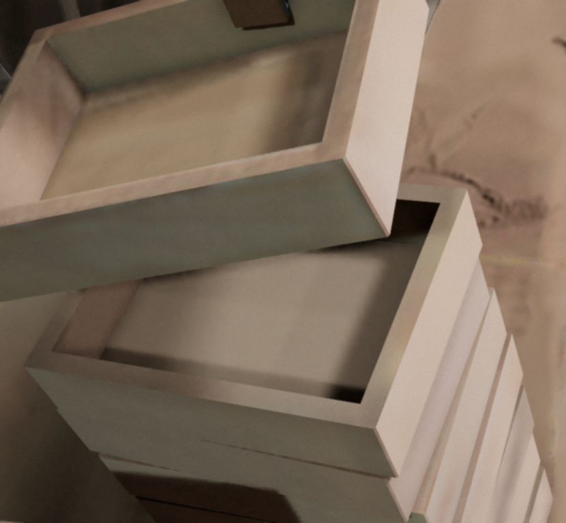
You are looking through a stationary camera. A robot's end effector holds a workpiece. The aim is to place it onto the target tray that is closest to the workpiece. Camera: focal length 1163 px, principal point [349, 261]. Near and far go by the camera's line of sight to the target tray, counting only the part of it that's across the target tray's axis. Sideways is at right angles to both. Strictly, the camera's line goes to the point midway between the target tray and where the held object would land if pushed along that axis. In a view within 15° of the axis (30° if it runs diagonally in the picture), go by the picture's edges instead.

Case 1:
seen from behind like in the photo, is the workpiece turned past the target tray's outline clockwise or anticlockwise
anticlockwise

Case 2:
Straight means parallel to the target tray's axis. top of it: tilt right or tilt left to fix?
right

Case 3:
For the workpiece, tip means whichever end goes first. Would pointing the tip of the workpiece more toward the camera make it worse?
Yes

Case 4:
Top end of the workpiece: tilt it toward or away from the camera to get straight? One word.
toward

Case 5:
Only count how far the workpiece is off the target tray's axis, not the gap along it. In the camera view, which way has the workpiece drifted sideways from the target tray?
To the right
